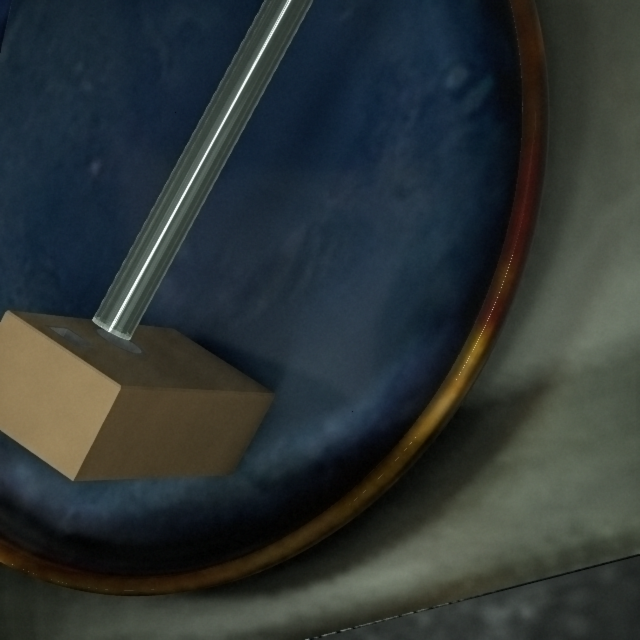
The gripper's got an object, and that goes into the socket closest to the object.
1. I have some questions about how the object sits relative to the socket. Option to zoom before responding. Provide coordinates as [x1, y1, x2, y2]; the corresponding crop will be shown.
[0, 210, 230, 440]
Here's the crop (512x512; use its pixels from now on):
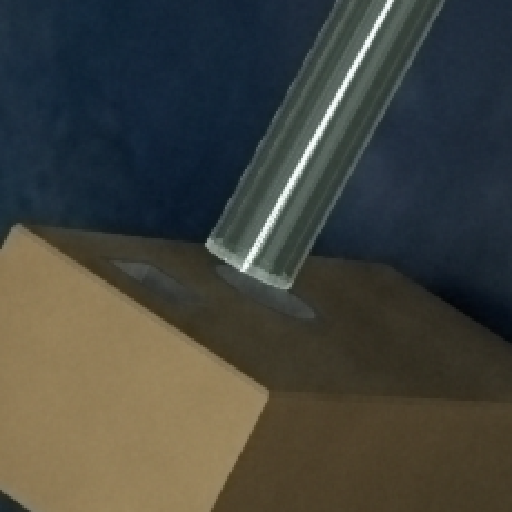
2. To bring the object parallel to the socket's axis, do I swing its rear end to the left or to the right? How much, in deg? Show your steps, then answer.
Leading end at [247, 266]
20 mm back along its center line: [338, 97]
If it were straight, that would be at [334, 96]
The difference has a component of 4.1 px to the right
At about 9.77 px/mm, that's 4.1 / 9.77 = 0.4 mm
Its rear end leans asin(0.4 / 20) = 1° that way, so its leading end points to the left
Final answer: 1° left
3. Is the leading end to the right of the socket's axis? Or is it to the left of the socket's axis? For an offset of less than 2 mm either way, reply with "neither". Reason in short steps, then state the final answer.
Leading end at [247, 266], socket at [265, 292]
Gap along the axis ≈ 2.8 mm
Pushed straight in, it lands at [235, 290]
Its miss has a component of 27.6 px to the left
Scale that way ≈ 9.64 px/mm
Offset = 27.6 / 9.64 = 2.9 mm
Final answer: Left
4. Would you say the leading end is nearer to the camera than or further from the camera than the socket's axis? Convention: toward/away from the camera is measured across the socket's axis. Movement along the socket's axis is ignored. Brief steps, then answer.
Leading end at [247, 266], socket at [265, 292]
Gap along the axis ≈ 2.8 mm
Pushed straight in, it lands at [235, 290]
Its miss has a component of 12.1 px nearer to the camera
Scale that way ≈ 2.03 px/mm
Offset = 12.1 / 2.03 = 6.0 mm
Final answer: Nearer
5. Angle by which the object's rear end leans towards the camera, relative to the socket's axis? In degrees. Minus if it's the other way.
-4
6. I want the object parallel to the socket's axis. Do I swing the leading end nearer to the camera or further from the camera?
Further
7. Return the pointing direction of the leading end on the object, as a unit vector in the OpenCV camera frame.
[-0.48, 0.87, 0.08]
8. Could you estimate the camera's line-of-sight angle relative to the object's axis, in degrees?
82
